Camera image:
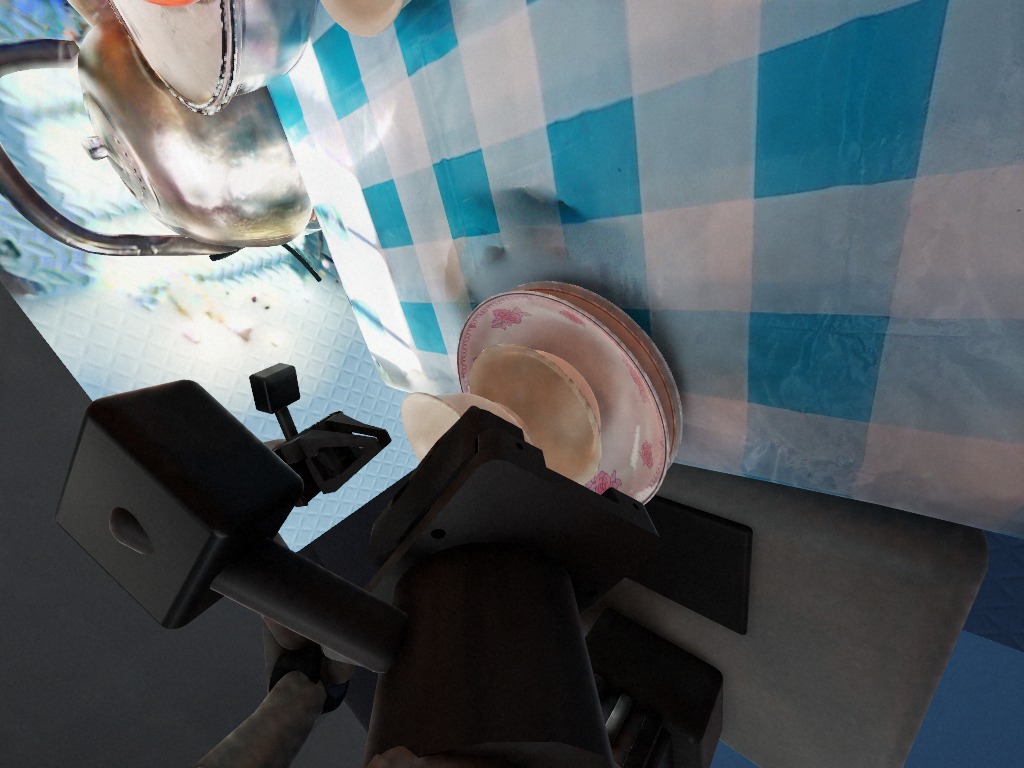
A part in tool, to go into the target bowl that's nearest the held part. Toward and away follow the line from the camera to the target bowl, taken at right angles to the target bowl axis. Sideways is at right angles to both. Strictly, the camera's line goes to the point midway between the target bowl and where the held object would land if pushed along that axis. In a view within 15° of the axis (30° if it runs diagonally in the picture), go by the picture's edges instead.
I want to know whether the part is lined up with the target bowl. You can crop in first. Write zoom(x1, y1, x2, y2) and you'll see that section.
zoom(420, 310, 690, 580)
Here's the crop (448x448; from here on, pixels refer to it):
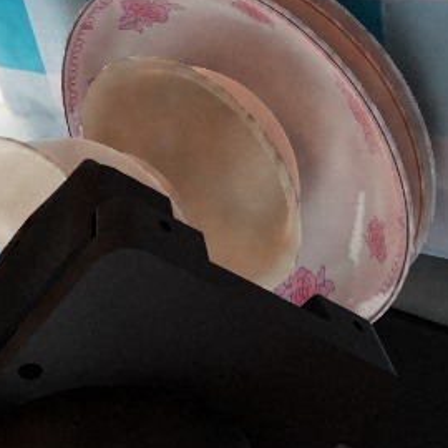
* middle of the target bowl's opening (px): (179, 182)
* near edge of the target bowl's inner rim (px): (249, 125)
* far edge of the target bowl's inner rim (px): (128, 224)
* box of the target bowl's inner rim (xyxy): [88, 65, 290, 287]
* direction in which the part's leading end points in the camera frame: [0.67, -0.51, 0.54]
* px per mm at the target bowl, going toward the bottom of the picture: 2.4
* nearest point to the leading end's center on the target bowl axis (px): (150, 206)
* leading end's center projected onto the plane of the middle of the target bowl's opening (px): (176, 179)

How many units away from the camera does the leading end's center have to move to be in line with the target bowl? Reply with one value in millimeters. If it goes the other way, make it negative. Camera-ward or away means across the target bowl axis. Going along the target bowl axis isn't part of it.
-0.2

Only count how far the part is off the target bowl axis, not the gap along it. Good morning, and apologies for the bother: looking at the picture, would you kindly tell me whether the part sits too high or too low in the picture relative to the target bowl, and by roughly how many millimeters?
Too high, by 1.7 mm

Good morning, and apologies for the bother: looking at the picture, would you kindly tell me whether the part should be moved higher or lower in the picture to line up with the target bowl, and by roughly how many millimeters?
Lower, by 1.7 mm

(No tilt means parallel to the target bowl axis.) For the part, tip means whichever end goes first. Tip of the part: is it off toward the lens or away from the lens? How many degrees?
Toward the lens, 5°
